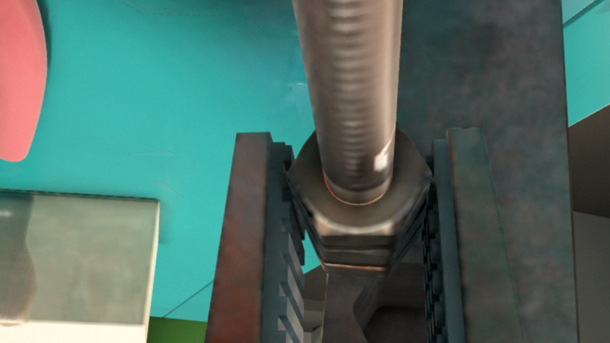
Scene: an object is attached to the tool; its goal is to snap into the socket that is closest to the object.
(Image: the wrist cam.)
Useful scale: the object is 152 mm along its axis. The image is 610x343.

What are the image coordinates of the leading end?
[361, 226]

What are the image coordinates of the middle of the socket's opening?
[408, 311]

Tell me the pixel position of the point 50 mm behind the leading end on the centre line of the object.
[351, 64]

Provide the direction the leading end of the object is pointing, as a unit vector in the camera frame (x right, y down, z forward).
[0.09, 0.42, 0.90]

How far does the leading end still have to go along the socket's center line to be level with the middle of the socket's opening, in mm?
Hard to tell from nearly end-on: roughly 20 to 35 mm. A look from the side would settle it.

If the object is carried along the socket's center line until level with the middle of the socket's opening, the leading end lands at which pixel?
[362, 265]

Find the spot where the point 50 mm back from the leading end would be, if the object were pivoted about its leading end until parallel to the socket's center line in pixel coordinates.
[355, 59]

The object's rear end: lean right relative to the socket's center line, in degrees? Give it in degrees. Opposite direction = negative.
0

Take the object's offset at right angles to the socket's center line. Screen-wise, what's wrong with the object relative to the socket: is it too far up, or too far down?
It's too far up on the screen.

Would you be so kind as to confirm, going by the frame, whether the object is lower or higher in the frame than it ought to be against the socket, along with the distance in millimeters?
Higher, 8.8 mm

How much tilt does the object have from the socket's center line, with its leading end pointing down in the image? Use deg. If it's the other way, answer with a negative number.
-1

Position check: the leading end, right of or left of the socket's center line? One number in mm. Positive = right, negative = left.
-8.1
